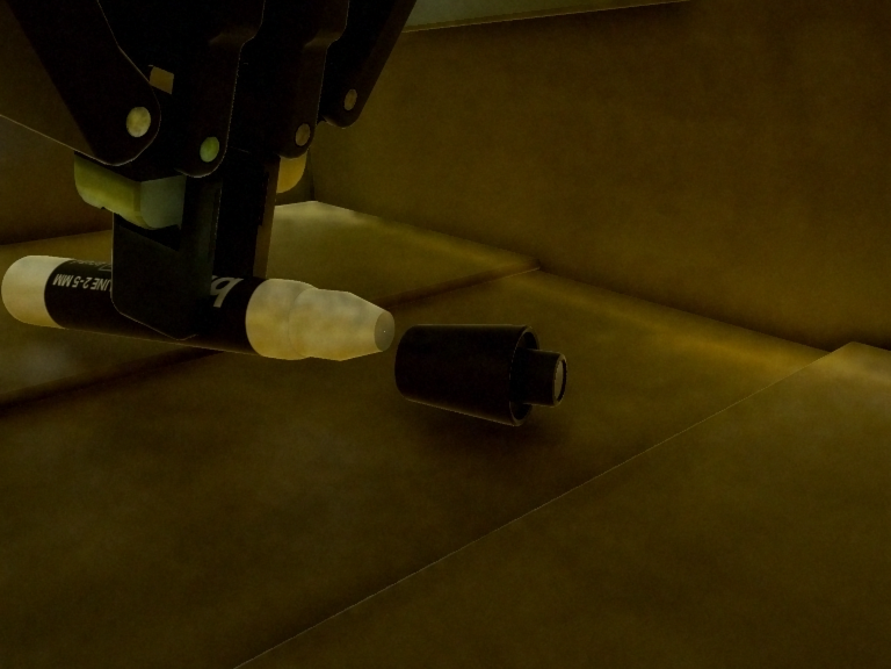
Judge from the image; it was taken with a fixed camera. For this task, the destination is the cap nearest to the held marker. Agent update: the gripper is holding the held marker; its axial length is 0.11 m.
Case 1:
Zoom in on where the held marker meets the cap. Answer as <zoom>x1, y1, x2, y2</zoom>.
<zoom>200, 180, 480, 460</zoom>
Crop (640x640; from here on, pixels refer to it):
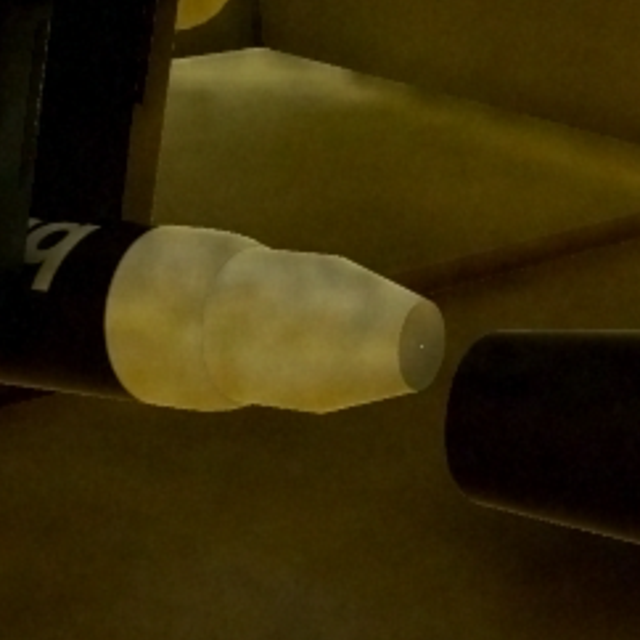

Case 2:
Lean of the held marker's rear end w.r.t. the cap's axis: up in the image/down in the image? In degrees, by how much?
Up, 1°

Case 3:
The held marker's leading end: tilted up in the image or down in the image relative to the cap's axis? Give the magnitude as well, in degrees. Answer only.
Down, 1°
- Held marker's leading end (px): (422, 345)
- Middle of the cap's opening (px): (488, 416)
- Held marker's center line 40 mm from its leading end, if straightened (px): (67, 307)
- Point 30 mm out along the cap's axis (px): (208, 381)
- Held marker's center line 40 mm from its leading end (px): (75, 304)
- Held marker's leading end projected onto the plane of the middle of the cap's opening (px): (484, 352)
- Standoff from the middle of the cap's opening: 6.2 mm

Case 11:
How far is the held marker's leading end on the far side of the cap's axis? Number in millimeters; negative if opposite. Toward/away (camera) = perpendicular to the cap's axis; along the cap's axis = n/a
-2.2

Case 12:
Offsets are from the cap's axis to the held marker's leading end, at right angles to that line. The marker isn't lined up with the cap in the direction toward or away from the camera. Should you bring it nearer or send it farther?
Farther
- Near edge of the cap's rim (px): (449, 413)

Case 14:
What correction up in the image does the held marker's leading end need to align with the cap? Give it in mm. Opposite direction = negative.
-5.5

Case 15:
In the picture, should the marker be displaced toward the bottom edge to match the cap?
Yes
